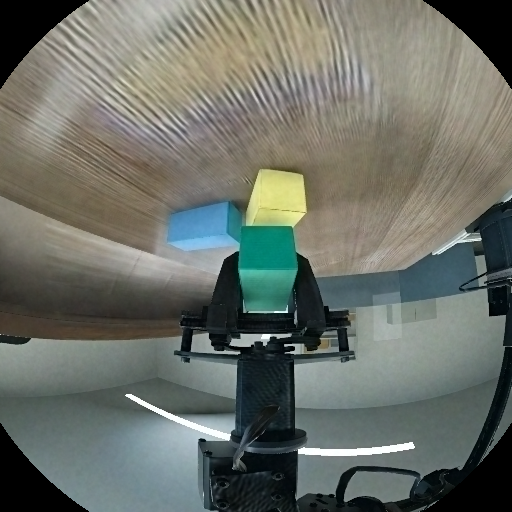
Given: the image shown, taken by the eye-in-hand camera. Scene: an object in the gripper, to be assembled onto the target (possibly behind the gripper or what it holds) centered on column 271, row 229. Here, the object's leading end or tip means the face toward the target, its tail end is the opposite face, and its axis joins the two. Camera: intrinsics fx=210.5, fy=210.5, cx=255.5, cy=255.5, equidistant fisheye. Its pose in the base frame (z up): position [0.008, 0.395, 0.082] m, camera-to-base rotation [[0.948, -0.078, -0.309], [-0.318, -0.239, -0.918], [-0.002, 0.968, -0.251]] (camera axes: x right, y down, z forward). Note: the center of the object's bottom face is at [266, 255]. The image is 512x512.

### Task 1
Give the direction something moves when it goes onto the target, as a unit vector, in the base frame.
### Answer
[0.00, 0.00, -1.00]

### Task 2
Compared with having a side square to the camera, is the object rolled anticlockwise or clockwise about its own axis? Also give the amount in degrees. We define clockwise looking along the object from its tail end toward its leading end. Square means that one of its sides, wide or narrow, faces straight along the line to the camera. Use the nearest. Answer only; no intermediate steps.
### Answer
Clockwise, 1°

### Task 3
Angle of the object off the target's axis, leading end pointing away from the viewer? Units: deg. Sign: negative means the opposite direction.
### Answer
+20

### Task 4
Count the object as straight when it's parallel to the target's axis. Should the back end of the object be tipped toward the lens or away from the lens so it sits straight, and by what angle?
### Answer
Away from the lens, 20°

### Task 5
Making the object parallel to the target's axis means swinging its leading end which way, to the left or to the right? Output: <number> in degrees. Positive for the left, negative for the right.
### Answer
0

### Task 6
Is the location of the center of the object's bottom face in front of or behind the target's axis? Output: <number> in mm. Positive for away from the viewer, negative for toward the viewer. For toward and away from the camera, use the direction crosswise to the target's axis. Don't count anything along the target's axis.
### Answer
+1.9

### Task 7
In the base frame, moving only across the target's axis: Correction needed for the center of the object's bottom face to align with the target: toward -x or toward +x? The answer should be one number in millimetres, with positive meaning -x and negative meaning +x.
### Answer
-4.1

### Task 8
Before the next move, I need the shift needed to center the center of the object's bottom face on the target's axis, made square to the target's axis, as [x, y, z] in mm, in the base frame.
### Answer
[4.1, 0.9, 0.0]

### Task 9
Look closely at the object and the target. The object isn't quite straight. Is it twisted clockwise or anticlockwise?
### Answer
anticlockwise

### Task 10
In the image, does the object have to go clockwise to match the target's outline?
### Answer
Yes.
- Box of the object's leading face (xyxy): [240, 224, 293, 277]
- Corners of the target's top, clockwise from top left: [258, 207], [308, 212], [279, 244], [244, 242]
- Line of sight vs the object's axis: 55°
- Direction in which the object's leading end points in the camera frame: [0.02, -0.82, 0.57]
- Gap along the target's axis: 17.9 mm
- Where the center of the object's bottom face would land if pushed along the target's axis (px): [265, 230]
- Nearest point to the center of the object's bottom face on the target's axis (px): [271, 254]
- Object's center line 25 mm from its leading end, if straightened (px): [266, 293]
